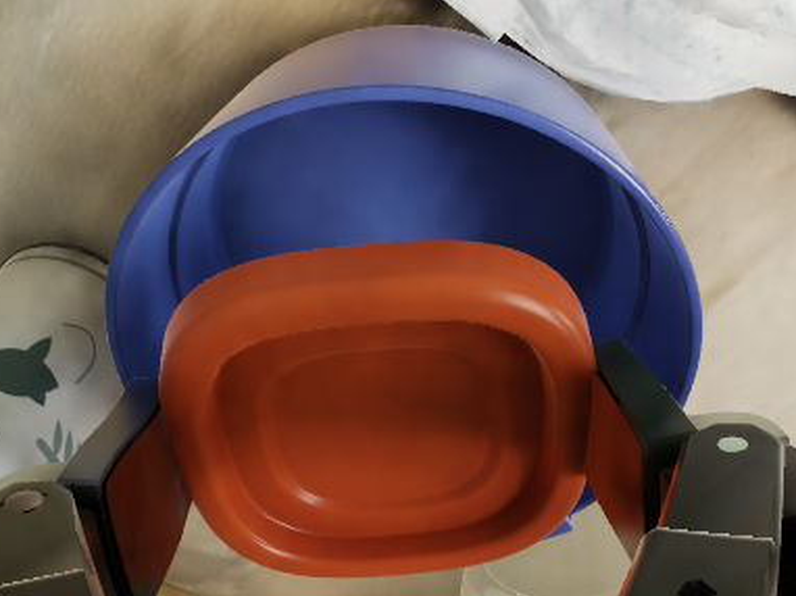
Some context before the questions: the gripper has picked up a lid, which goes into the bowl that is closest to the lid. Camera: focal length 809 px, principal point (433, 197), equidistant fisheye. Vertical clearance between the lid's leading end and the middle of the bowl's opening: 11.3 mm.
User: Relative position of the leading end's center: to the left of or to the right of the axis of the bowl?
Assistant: Left

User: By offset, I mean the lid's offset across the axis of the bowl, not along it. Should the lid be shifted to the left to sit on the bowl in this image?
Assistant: No

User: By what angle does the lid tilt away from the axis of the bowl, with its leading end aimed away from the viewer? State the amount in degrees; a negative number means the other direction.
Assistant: 1.2

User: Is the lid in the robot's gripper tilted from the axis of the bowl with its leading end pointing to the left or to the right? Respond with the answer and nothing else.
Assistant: Left

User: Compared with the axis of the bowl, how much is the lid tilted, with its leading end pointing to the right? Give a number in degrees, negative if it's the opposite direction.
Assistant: -6.0

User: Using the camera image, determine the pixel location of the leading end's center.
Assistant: (382, 419)

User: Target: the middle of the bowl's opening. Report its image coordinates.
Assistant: (398, 375)

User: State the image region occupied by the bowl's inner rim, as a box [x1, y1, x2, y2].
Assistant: [114, 104, 690, 544]

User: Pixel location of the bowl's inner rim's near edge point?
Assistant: (426, 102)

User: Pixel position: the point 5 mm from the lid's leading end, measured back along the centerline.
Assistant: (383, 441)

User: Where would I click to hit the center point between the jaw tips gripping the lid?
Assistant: (382, 404)

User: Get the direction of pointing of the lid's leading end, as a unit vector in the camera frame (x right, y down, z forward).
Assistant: [-0.08, -0.49, 0.87]

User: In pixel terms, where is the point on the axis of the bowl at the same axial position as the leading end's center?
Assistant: (394, 422)

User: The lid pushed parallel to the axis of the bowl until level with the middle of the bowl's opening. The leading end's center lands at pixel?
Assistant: (387, 372)
